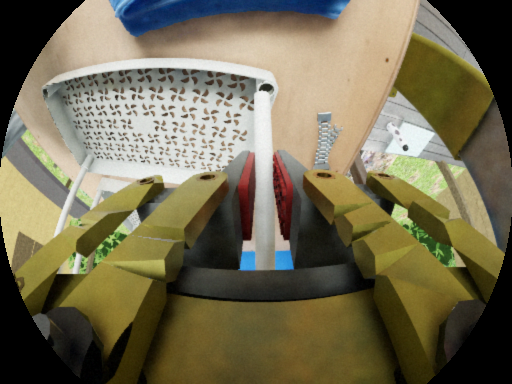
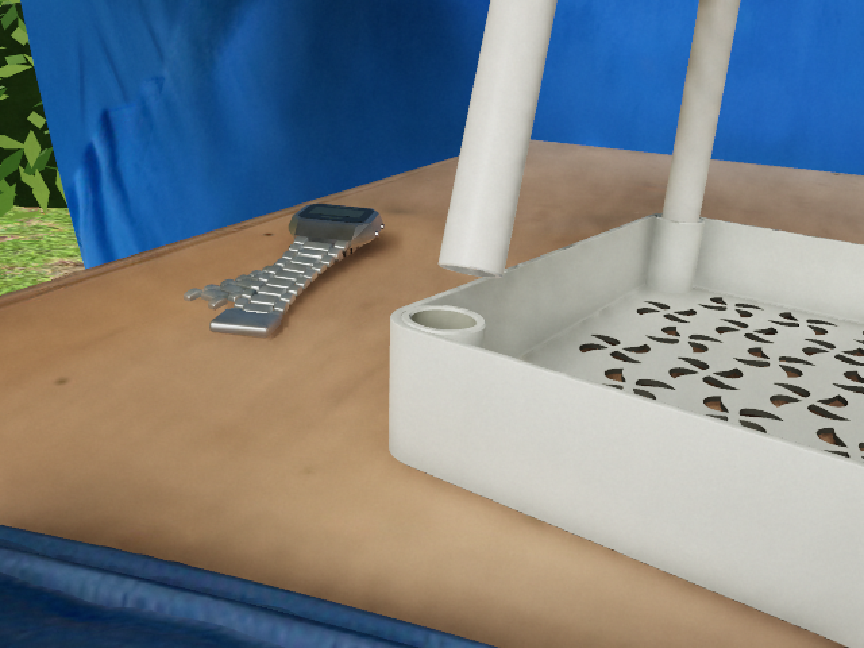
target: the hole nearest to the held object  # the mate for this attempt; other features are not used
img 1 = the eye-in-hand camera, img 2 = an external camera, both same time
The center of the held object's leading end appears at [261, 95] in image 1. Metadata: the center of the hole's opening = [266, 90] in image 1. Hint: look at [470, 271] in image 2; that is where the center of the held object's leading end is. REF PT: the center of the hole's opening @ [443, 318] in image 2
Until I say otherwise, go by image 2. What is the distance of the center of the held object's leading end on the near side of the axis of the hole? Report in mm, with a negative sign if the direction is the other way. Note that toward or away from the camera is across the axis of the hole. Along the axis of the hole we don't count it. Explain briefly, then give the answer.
Image 2: leading end at [470, 271], hole at [443, 318]
Image 1: leading end at [261, 95], hole at [266, 90]
Let g be the gap along the axis, d the offset away from image 2's camera, and s the offset to the right in image 2
s ≈ 4.2 mm
In image 2 it looks 8.9 mm out along the axis: 0.95 g + 0.32 d = 8.9
In image 1 it looks 3.8 mm out along the axis: 0.43 g + 0.9 d + 0.11 s = 3.8
Solving: g = 9.7 mm, d = -0.9 mm
So: 0.9
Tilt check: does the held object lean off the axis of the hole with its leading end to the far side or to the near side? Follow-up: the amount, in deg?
Near side, 21 deg
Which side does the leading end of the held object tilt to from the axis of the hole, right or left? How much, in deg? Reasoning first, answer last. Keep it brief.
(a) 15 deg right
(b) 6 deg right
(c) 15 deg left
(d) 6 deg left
Leading end at [470, 271]
30 mm back along its center line: [501, 113]
If it were straight, that would be at [486, 102]
The difference has a component of 18.2 px right
At about 5.63 px/mm, that's 18.2 / 5.63 = 3.2 mm
Its tail end leans asin(3.2 / 30) = 6° that way, so its leading end points left
So: d
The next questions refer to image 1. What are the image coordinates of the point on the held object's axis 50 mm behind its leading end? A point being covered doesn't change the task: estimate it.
[263, 153]
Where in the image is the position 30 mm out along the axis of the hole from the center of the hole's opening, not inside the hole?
[269, 108]
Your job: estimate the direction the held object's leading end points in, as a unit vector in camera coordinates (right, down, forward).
[-0.01, -0.99, 0.17]
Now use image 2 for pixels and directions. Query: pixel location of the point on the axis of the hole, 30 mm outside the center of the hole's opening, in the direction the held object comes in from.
[457, 157]
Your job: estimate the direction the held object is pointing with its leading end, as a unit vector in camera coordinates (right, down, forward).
[-0.19, 0.98, -0.04]
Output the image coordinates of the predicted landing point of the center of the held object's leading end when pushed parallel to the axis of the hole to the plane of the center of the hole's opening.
[465, 321]
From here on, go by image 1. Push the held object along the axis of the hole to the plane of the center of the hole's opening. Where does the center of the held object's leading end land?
[261, 90]
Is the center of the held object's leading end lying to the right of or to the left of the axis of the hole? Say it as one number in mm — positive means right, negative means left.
-4.2
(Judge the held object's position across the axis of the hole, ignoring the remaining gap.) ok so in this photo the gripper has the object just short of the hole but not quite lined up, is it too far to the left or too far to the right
too far to the left
